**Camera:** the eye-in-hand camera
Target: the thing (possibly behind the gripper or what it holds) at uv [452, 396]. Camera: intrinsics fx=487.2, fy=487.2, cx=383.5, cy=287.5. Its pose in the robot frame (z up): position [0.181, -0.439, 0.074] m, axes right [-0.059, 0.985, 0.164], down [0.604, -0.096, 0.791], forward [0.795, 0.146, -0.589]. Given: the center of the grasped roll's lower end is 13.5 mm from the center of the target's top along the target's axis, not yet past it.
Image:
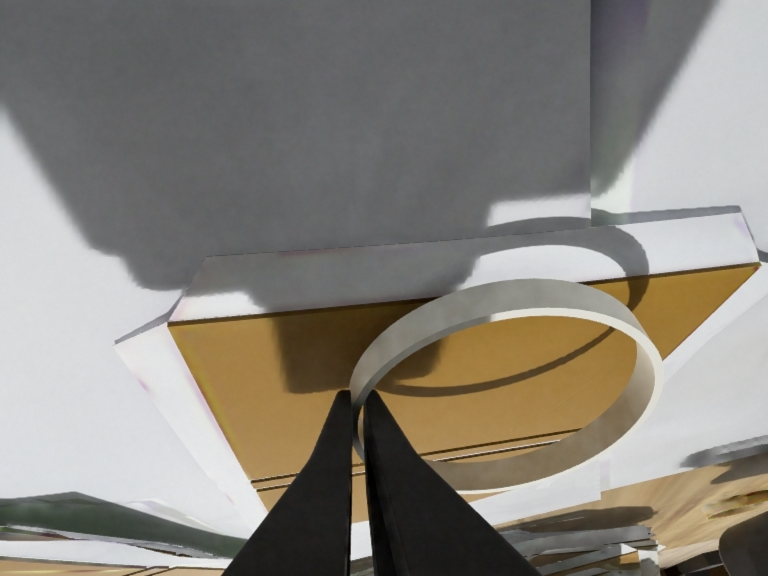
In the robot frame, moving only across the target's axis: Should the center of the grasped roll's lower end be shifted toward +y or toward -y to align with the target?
-y
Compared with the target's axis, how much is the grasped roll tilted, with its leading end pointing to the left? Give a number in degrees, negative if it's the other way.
-1.4
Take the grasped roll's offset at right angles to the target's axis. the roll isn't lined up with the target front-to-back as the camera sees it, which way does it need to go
back, away from the camera
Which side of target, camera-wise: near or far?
Near.
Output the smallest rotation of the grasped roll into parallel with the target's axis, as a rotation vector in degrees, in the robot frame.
[-5, 12, 0]
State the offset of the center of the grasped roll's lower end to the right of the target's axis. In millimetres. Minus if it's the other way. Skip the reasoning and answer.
13
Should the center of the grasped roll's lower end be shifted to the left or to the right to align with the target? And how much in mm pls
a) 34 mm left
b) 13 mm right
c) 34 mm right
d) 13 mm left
d
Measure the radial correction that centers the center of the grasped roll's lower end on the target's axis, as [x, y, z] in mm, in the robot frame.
[32.4, -2.9, 0.0]
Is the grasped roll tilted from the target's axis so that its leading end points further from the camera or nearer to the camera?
Further
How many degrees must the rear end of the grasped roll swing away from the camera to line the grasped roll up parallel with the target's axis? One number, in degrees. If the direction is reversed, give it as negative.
12.8
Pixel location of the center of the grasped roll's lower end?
(495, 390)
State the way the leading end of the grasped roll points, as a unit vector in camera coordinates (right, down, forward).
[-0.08, -0.66, 0.75]
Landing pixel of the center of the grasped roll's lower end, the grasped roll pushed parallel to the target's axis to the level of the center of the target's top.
(481, 348)
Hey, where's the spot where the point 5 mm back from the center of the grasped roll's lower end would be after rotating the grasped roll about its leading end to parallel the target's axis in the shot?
(500, 407)
